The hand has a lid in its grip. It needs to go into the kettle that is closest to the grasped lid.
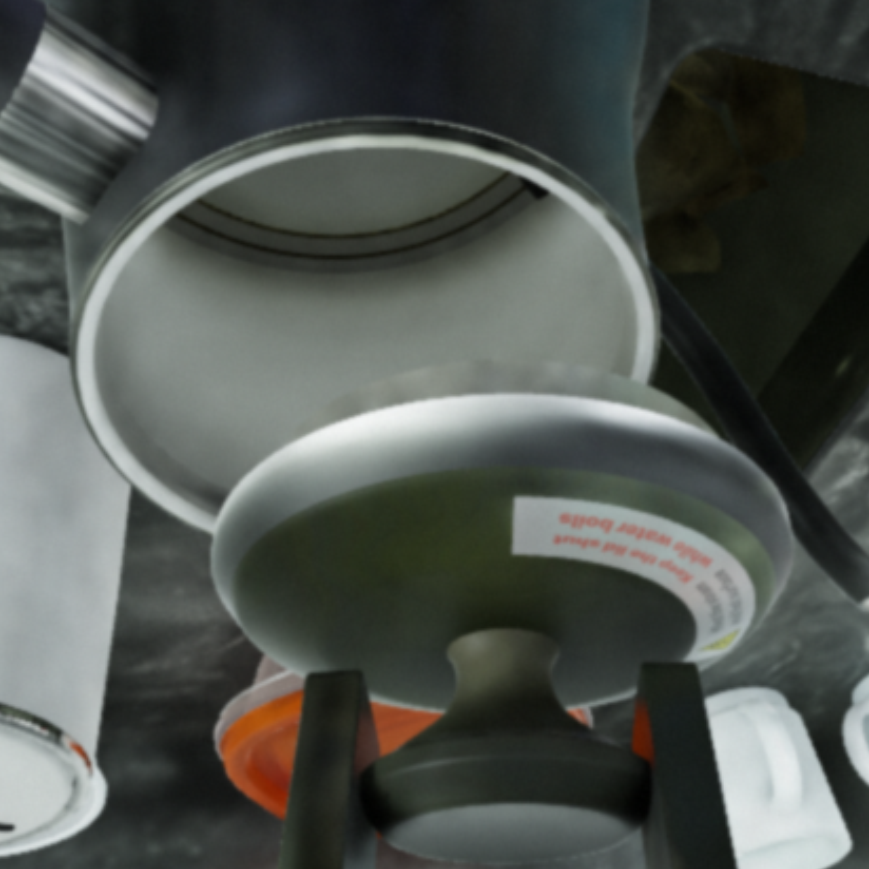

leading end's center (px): x=498, y=505
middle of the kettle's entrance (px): x=378, y=391
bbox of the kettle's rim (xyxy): [90, 149, 640, 551]
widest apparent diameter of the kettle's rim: 551 px
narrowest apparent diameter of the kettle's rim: 401 px
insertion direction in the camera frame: [-0.14, -0.73, 0.66]
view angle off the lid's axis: 58.3°
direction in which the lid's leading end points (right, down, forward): [-0.01, -0.82, 0.57]
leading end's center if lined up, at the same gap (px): x=383, y=432
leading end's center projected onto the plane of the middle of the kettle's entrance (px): x=490, y=466
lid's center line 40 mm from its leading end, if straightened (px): x=551, y=755

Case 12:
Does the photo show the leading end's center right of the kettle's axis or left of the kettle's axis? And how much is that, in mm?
right, 14 mm

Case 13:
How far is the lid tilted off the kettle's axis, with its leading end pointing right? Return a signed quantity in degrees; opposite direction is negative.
8.2

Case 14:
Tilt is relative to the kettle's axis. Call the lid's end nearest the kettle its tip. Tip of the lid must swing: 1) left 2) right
1

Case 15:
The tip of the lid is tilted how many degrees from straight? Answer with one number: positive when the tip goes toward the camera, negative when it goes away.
+6.5°

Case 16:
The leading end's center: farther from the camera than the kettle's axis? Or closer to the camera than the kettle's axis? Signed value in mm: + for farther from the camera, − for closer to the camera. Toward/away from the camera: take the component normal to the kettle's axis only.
20
